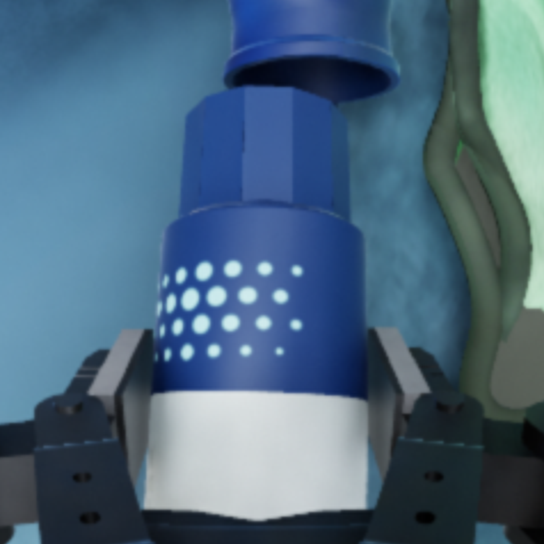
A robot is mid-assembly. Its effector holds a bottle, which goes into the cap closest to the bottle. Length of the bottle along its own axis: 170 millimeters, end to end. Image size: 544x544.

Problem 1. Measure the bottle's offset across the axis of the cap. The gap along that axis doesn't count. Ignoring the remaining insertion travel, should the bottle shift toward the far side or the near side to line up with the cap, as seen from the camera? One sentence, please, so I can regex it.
It should shift toward the far side.
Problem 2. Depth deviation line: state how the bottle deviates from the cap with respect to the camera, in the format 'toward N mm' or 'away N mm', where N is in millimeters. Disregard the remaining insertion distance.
toward 6.3 mm
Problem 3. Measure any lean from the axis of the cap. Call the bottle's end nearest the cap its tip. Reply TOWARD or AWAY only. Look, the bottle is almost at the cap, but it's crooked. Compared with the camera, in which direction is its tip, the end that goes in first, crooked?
AWAY
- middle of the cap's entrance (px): (311, 83)
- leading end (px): (266, 126)
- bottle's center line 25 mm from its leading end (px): (264, 218)
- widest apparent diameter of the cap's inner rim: 160 px
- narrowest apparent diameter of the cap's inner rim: 44 px
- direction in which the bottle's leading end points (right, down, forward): [0.04, -0.94, 0.33]
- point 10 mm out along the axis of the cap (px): (312, 119)
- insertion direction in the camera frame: [0.01, -1.00, 0.07]
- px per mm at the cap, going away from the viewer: 1.0
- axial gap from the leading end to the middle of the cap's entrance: 13.6 mm
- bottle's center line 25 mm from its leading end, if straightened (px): (265, 224)
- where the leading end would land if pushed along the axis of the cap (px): (266, 76)
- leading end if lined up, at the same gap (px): (312, 132)
